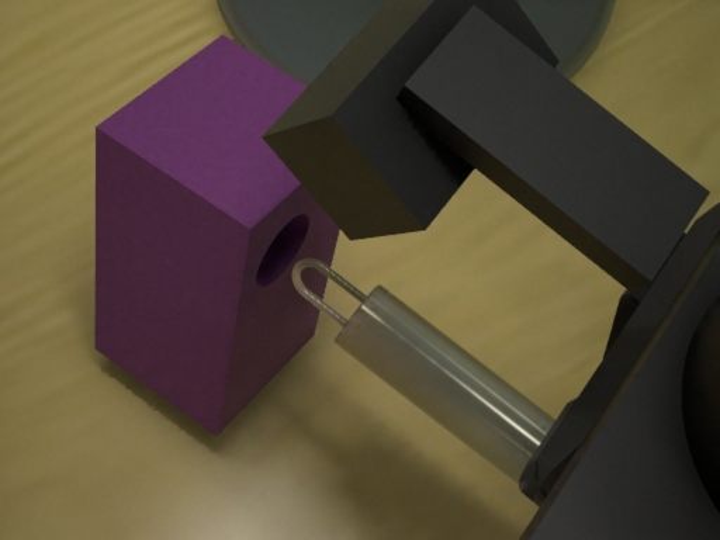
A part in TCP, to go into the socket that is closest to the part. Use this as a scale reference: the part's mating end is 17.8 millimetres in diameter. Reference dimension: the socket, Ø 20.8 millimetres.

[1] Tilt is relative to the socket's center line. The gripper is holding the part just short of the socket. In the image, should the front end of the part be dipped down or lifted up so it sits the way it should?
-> down

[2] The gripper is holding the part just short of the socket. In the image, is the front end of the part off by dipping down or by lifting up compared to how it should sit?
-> up

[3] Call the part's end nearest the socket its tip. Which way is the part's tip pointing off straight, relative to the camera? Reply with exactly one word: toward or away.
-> toward

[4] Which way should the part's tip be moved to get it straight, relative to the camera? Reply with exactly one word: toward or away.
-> away
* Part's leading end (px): (294, 265)
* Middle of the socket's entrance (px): (283, 250)
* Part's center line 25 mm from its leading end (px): (378, 329)
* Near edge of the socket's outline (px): (271, 243)
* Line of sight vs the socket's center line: 72°
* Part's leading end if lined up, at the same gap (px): (298, 261)
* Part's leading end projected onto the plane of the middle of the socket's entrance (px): (279, 255)
